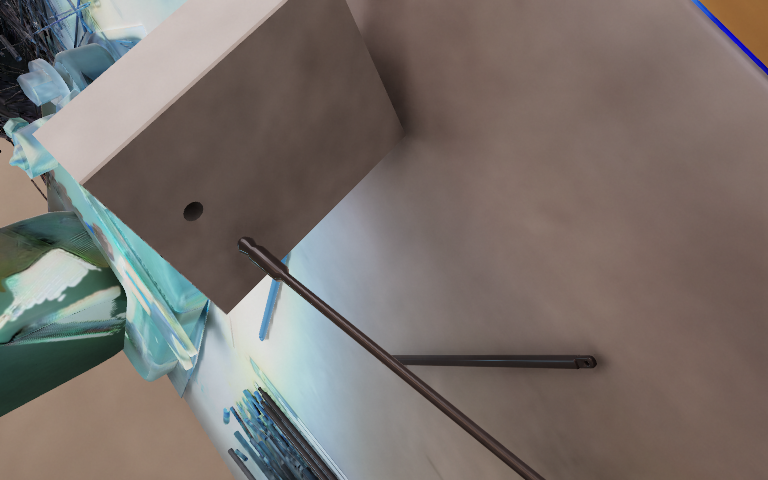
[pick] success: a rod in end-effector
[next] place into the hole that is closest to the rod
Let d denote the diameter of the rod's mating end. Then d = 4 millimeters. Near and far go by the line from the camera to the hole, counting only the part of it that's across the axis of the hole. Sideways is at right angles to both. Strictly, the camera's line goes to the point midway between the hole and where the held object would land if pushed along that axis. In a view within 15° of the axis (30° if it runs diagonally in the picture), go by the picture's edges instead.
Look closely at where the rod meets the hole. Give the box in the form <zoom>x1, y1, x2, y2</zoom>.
<zoom>180, 120, 430, 370</zoom>
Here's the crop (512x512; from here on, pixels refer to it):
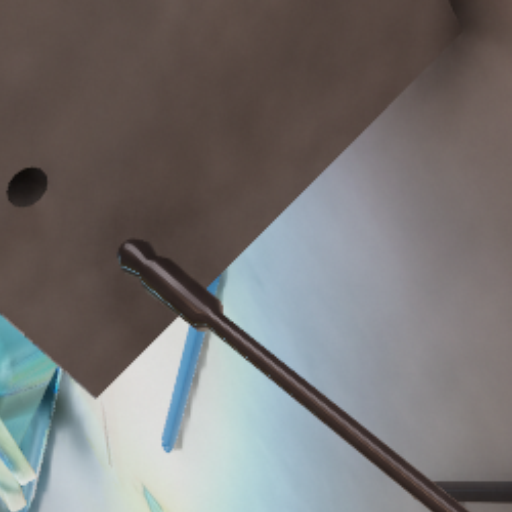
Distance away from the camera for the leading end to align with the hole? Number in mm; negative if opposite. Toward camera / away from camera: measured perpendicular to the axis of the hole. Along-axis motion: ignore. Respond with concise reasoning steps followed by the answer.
Leading end at (126, 249), hole at (27, 187)
Gap along the axis ≈ 12.5 mm
Pushed straight in, it lands at (62, 193)
Its miss has a component of 29.7 px away from the camera
Scale that way ≈ 7.34 px/mm
Offset = 29.7 / 7.34 = 4.0 mm
Answer: -4.0
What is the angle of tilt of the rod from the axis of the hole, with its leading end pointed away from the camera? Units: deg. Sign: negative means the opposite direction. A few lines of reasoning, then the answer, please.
If it were straight, the rod would be seen about 45° from end-on
It's seen about 48° from end-on
Its rear end leans 48 - 45 = 3° away from the camera, so its leading end points towards the camera
Answer: -3
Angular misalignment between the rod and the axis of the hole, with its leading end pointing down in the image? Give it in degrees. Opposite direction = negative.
2
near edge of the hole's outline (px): (14, 175)
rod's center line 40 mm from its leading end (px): (399, 470)
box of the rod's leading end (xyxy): [111, 233, 142, 265]
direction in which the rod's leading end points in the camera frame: [-0.69, -0.47, 0.55]
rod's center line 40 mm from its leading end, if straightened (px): (385, 475)
